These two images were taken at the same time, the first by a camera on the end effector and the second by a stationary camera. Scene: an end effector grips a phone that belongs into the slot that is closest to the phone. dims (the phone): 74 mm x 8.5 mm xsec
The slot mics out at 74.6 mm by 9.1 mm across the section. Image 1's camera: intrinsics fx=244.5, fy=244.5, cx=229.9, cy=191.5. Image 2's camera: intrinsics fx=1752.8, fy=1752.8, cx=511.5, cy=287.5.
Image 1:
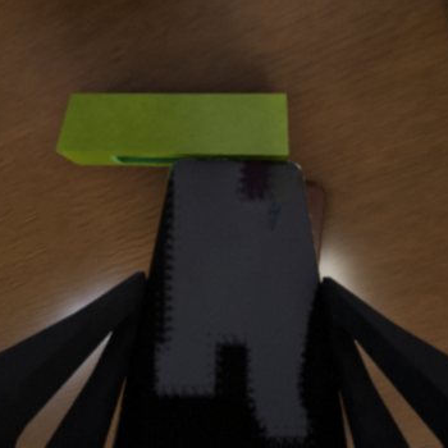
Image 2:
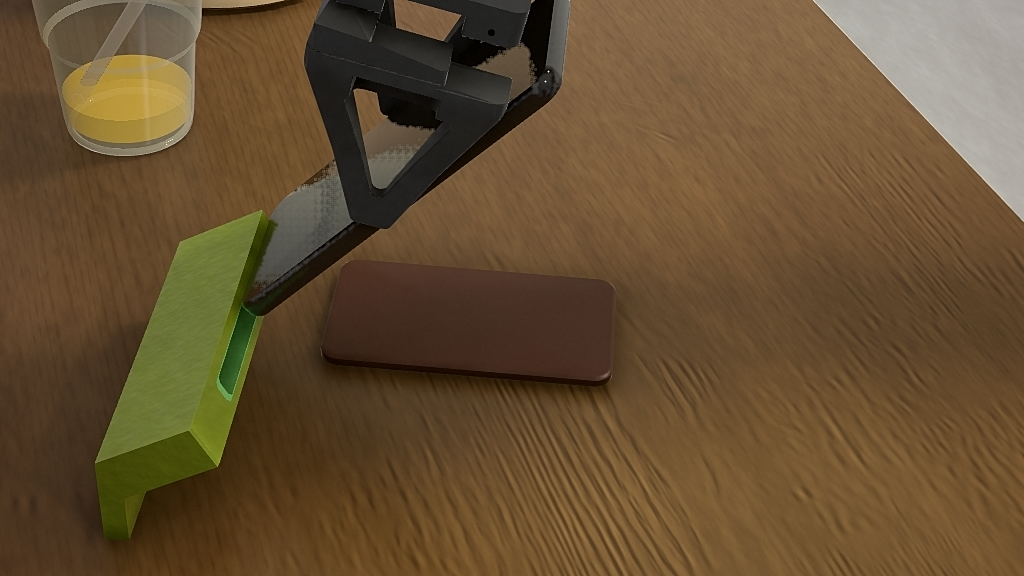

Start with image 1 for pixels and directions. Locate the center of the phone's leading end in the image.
(236, 162)
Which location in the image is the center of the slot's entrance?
(178, 160)
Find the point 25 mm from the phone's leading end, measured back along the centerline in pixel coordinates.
(235, 199)
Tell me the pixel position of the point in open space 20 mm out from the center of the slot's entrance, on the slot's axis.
(175, 192)
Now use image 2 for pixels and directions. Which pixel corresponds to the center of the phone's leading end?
(262, 264)
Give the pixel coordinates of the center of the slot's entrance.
(244, 324)
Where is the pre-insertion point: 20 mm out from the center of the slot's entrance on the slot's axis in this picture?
(289, 307)
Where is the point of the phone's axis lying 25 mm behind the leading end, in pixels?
(306, 230)
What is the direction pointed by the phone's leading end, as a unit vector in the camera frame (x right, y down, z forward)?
[-0.74, 0.52, 0.44]
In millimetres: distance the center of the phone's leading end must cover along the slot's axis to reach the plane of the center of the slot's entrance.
1.7 mm
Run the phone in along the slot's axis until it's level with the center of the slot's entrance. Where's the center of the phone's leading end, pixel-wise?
(258, 265)
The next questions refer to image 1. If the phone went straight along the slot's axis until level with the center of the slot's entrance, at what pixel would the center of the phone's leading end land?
(236, 160)
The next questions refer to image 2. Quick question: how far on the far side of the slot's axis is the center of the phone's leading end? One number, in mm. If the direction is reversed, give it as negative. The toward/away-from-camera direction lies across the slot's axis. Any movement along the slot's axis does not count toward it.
28.8
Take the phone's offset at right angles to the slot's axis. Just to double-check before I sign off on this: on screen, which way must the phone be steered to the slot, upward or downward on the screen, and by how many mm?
Downward, 19.2 mm
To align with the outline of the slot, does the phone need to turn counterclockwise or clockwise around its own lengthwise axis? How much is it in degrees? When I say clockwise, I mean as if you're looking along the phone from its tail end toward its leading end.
2 deg counterclockwise
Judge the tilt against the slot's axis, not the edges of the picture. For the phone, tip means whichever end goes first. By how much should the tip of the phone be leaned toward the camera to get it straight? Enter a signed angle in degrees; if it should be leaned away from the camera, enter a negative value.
7°
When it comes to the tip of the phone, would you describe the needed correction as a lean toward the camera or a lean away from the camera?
Toward
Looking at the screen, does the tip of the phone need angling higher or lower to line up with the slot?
Higher
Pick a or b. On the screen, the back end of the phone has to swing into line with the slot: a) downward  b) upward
a
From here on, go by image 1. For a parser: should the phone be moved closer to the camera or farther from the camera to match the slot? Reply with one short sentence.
It should be moved farther from the camera.
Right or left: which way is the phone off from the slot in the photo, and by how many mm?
Right, 33.7 mm
